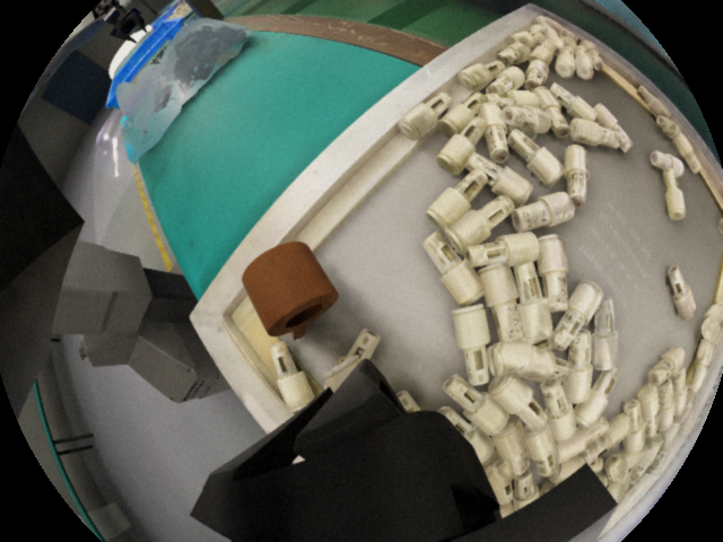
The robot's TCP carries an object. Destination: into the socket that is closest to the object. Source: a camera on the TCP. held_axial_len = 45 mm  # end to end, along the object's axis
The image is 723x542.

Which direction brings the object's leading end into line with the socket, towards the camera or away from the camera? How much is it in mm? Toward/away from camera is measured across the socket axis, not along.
Hard to tell from this view: somewhere between 1.0 mm towards and 10.0 mm away. A closer look or another angle would help.
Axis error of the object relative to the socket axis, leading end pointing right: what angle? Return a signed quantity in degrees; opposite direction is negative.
0
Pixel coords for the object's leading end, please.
(339, 364)
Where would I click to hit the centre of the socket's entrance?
(304, 316)
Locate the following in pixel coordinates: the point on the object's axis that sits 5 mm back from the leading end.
(345, 373)
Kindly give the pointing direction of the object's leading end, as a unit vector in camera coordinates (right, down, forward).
[-0.55, -0.79, 0.26]
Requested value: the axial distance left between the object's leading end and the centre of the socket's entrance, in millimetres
29.2 mm
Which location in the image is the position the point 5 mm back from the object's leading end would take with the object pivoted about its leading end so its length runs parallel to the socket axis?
(345, 373)
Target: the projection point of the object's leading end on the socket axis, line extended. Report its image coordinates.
(335, 366)
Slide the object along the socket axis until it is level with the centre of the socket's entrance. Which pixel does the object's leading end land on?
(307, 312)
